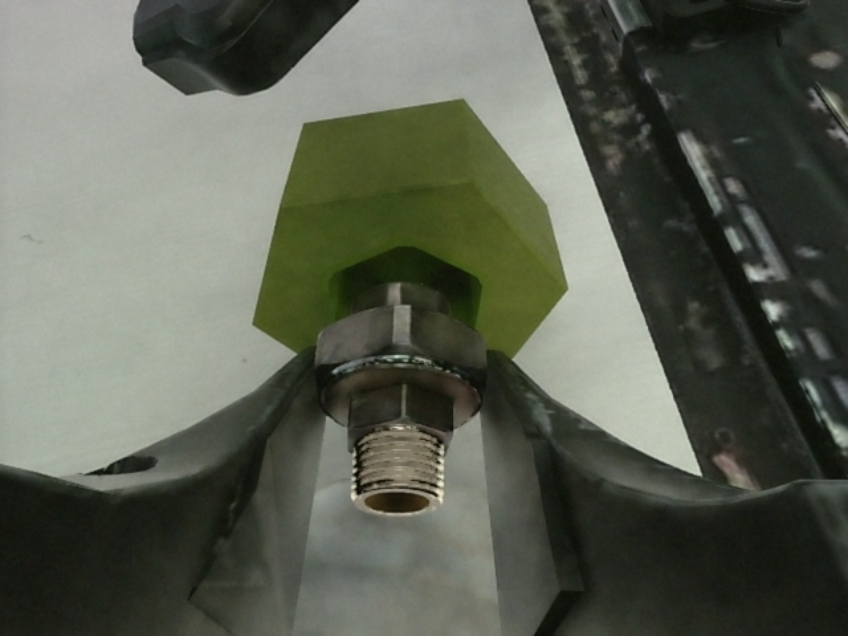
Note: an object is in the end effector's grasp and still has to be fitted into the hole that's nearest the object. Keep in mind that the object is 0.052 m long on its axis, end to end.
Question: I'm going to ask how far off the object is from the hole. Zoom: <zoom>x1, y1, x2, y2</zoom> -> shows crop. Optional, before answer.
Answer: <zoom>150, 60, 640, 550</zoom>
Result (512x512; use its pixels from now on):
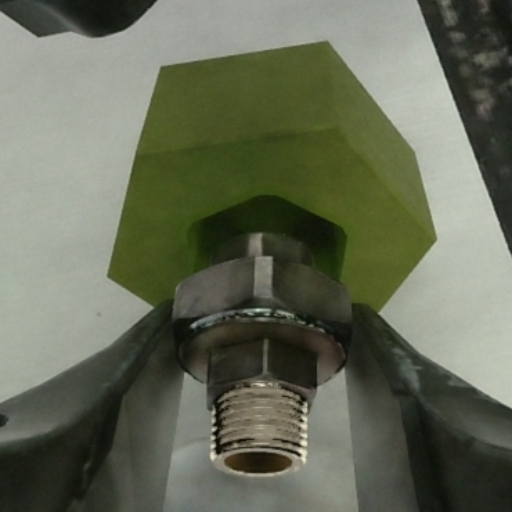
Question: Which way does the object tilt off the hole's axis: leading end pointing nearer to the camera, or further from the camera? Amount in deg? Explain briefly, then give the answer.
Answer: If it were straight, the object would be seen about 46° from end-on
It's seen about 53° from end-on
Its rear end leans 53 - 46 = 7° further from the camera, so its leading end points nearer to the camera
Answer: 7° nearer
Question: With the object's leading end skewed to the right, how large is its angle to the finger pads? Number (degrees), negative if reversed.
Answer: 0
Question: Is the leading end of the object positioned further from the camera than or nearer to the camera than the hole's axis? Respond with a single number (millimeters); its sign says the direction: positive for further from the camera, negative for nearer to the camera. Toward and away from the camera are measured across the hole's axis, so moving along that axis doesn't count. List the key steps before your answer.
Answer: Leading end at (264, 262), hole at (266, 260)
Gap along the axis ≈ 4.4 mm
Pushed straight in, it lands at (265, 249)
Its miss has a component of 10.7 px nearer to the camera
Scale that way ≈ 2.64 px/mm
Offset = 10.7 / 2.64 = 4.1 mm
Answer: -4.1
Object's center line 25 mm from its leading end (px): (262, 348)
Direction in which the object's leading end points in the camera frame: [0.00, -0.80, 0.60]
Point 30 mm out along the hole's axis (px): (264, 354)
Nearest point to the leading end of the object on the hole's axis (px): (266, 272)
